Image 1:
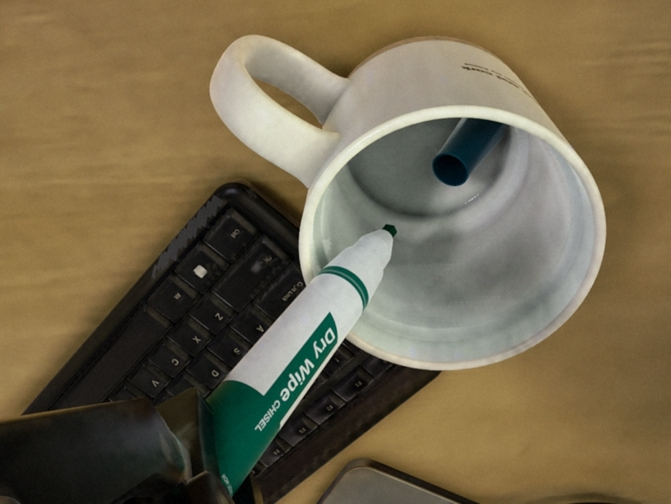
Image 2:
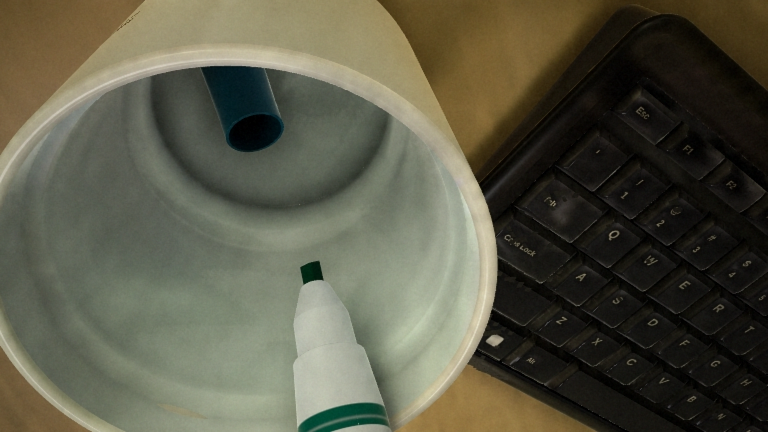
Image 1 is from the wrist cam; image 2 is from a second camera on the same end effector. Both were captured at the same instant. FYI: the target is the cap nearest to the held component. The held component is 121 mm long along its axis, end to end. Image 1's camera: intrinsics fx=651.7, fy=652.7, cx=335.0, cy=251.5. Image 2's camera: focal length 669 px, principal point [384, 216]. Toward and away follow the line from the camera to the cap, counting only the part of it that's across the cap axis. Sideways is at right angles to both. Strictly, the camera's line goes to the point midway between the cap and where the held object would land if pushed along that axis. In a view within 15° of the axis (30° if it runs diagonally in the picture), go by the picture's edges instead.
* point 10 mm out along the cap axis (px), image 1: [438, 185]
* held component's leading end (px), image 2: [310, 260]
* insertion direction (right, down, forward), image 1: [0.51, -0.61, 0.60]
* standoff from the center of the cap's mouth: 34.6 mm
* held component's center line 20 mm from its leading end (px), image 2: [327, 339]
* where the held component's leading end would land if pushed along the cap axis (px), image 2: [269, 145]
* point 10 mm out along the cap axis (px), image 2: [266, 164]
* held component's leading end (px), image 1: [391, 226]
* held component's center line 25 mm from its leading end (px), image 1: [358, 266]
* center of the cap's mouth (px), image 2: [255, 132]
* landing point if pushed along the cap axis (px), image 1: [433, 171]
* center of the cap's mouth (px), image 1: [449, 170]
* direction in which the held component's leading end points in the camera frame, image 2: [-0.23, -0.80, 0.55]
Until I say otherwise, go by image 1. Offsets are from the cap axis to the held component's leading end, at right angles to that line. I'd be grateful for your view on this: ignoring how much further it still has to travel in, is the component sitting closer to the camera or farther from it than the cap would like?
farther
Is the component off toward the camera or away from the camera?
away from the camera
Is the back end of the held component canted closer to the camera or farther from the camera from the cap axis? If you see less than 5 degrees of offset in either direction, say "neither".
closer
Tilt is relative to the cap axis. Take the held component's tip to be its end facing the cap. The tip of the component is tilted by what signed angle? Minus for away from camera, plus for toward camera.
-8°
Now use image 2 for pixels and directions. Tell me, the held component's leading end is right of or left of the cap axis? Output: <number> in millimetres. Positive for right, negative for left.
2.3
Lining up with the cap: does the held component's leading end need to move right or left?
left
